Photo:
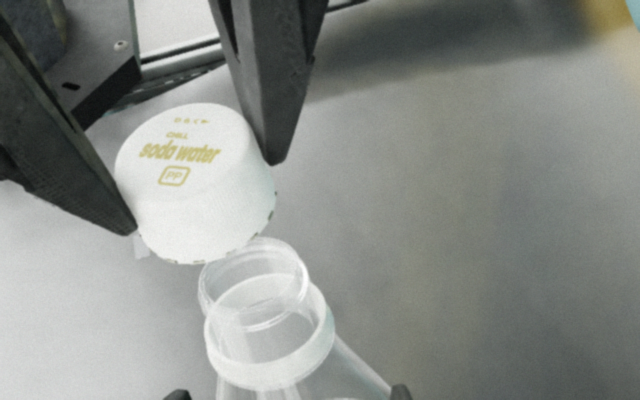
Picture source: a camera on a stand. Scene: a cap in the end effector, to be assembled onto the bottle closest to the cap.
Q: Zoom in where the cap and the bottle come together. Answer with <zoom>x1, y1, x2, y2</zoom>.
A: <zoom>90, 70, 420, 400</zoom>
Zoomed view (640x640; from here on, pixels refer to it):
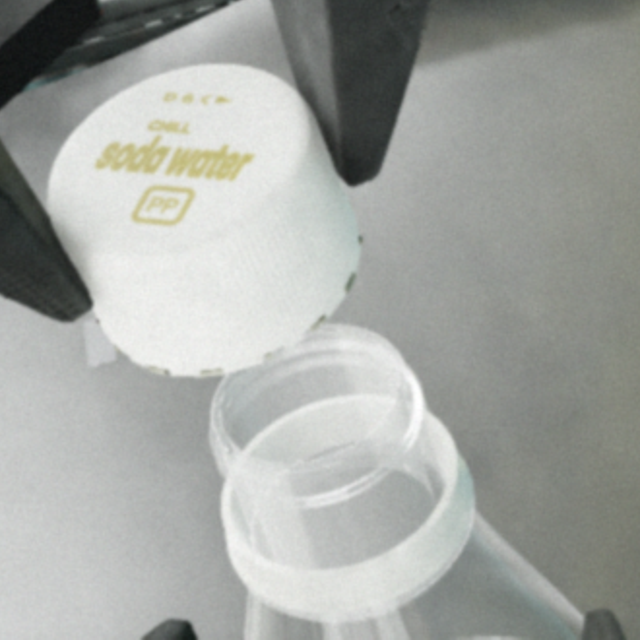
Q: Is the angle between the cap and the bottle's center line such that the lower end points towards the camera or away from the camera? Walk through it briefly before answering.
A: Lower end at (229, 272)
10 mm back along its center line: (201, 209)
If it were straight, that would be at (204, 204)
The difference has a component of 3.0 px towards the camera
At about 5.74 px/mm, that's 3.0 / 5.74 = 0.5 mm
Its upper end leans asin(0.5 / 10) = 3° that way, so its lower end points away from the camera
So: away
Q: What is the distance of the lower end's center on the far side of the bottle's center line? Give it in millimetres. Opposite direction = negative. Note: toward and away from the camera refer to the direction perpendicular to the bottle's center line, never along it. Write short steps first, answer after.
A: Lower end at (229, 272), bottle at (308, 395)
Gap along the axis ≈ 27.3 mm
Pushed straight on, it lands at (290, 440)
Its miss has a component of 36.1 px towards the camera
Scale that way ≈ 5.8 px/mm
Offset = 36.1 / 5.8 = 6.2 mm
So: -6.2
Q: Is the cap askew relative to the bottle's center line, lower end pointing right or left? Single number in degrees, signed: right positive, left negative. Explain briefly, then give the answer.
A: Lower end at (229, 272)
10 mm back along its center line: (201, 209)
If it were straight, that would be at (204, 204)
The difference has a component of 4.7 px left
At about 9.36 px/mm, that's 4.7 / 9.36 = 0.5 mm
Its upper end leans asin(0.5 / 10) = 3° that way, so its lower end points right
So: 3
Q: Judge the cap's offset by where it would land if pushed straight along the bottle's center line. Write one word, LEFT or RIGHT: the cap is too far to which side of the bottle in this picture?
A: LEFT
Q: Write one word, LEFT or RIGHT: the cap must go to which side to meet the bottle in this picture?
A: RIGHT
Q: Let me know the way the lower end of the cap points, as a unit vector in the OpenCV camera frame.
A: [0.23, 0.68, 0.70]
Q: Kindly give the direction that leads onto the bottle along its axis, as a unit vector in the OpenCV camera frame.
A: [0.20, 0.73, 0.65]
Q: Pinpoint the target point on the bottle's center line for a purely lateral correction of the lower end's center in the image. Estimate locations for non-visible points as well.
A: (250, 227)
